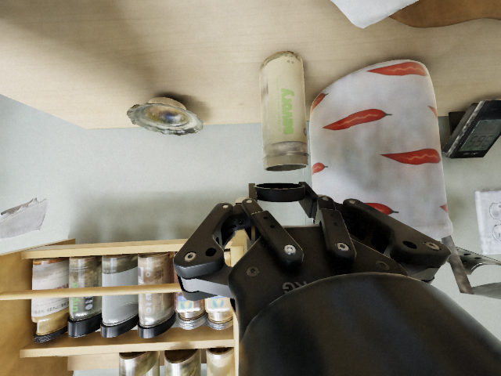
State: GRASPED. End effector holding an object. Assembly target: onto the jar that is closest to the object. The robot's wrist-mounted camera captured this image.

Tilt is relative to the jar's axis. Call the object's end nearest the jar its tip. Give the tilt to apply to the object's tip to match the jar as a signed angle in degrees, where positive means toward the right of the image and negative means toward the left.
-3°
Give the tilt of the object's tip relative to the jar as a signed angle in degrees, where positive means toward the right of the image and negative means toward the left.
+3°
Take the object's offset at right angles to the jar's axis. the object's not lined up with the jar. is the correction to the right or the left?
to the right
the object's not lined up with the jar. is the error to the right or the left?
to the left
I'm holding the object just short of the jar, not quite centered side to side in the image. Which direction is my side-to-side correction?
Rightward.
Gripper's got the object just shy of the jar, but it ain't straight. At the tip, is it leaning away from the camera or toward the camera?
Toward
